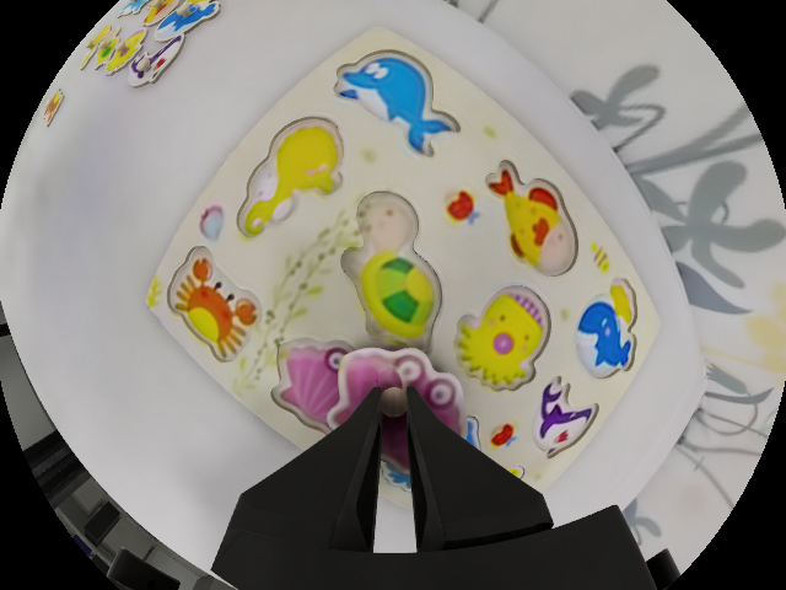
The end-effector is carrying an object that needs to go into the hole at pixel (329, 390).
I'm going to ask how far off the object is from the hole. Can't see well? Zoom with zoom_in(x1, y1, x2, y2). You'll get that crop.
zoom_in(160, 180, 570, 590)
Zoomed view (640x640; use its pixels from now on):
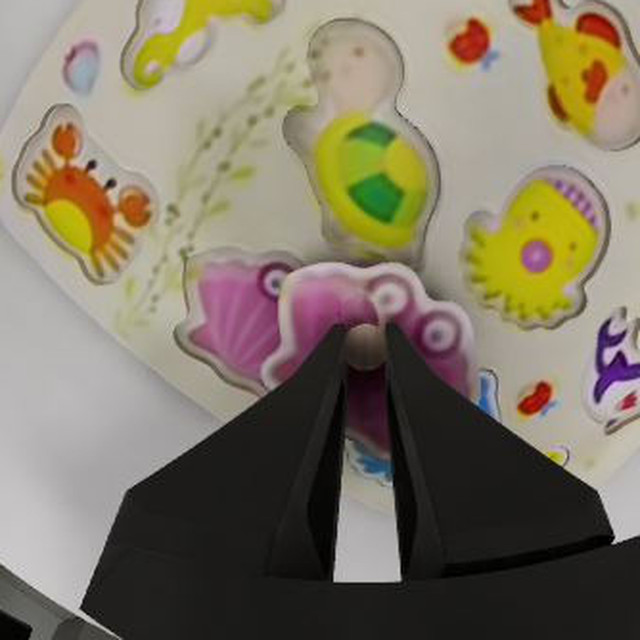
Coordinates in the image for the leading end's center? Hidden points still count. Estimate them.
[372, 355]
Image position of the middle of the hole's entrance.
[265, 328]
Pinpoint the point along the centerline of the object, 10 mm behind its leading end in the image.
[373, 360]
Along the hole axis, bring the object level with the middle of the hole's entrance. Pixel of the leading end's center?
[367, 326]
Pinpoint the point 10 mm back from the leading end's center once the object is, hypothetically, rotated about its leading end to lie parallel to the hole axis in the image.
[376, 372]
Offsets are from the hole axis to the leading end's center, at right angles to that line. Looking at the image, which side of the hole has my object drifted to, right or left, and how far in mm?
Right, 33.0 mm
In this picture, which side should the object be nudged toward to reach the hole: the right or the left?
It should be nudged toward the left.
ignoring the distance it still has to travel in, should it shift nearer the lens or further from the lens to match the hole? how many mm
further from the lens, 3.6 mm
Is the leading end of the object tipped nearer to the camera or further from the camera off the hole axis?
Further
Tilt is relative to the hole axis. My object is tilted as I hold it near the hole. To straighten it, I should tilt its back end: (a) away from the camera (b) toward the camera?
a
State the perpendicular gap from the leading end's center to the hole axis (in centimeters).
3.32 cm
